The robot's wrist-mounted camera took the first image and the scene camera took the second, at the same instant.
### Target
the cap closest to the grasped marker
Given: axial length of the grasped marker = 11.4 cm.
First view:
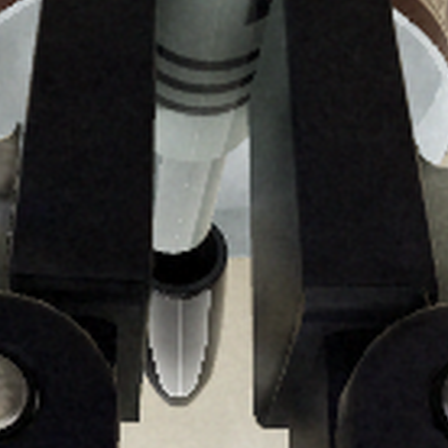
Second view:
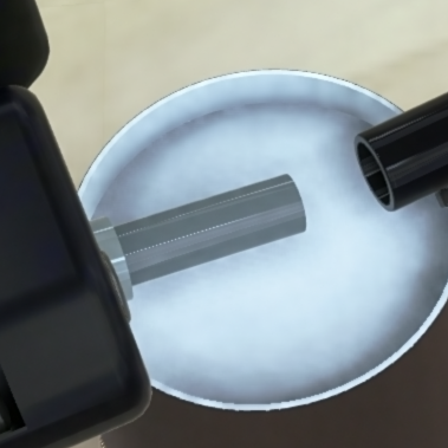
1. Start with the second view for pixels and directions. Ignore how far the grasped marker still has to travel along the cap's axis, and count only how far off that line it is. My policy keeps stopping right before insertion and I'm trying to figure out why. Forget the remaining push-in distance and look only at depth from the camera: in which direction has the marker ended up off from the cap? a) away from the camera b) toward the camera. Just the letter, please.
b

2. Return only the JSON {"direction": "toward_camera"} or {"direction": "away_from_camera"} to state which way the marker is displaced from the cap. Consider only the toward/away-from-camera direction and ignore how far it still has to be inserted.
{"direction": "toward_camera"}

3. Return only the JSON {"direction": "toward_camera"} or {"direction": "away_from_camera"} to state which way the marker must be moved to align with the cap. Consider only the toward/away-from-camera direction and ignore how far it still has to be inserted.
{"direction": "away_from_camera"}

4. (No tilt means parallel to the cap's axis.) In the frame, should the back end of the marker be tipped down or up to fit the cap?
down

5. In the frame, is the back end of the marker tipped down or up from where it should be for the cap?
up

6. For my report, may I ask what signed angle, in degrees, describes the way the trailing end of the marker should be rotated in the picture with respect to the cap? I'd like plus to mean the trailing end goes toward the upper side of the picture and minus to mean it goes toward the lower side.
-7°

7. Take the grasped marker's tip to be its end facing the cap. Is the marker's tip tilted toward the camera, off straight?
No.

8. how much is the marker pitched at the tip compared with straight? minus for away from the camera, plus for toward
-4°

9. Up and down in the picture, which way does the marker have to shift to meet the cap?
Down

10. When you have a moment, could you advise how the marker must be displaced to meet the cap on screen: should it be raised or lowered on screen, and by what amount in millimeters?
Lowered, 1.1 mm

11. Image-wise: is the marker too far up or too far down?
Too far up
